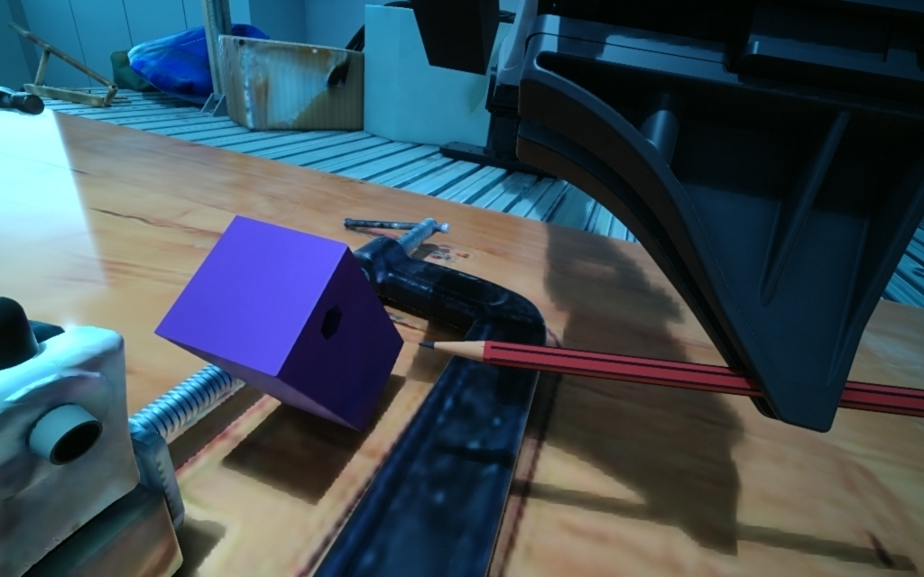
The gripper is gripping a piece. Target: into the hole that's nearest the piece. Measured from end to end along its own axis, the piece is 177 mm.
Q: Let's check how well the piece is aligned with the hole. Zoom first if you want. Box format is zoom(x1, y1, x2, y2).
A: zoom(280, 170, 570, 460)
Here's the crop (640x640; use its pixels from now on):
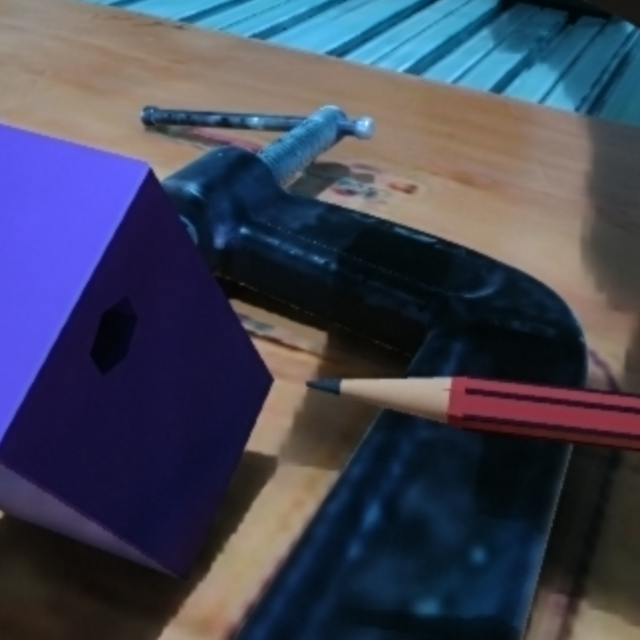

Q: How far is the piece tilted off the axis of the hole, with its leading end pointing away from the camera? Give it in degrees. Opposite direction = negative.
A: -6

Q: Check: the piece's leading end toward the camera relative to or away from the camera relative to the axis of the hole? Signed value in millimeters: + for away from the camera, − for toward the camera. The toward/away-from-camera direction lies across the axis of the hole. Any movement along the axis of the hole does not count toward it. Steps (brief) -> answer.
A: Leading end at [305, 383], hole at [114, 335]
Gap along the axis ≈ 27.9 mm
Pushed straight in, it lands at [129, 328]
Its miss has a component of 11.7 px away from the camera
Scale that way ≈ 3.39 px/mm
Offset = 11.7 / 3.39 = 3.5 mm
Final answer: +3.5

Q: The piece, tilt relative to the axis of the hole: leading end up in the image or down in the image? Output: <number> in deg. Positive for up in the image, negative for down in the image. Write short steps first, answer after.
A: Leading end at [305, 383]
30 mm back along its center line: [524, 409]
If it were straight, that would be at [515, 448]
The difference has a component of 40.7 px up in the image
At about 7.64 px/mm, that's 40.7 / 7.64 = 5.3 mm
Its back end leans asin(5.3 / 30) = 10° that way, so its leading end points down in the image
Final answer: -10

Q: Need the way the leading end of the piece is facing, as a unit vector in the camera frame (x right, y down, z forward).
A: [-0.99, -0.10, 0.12]
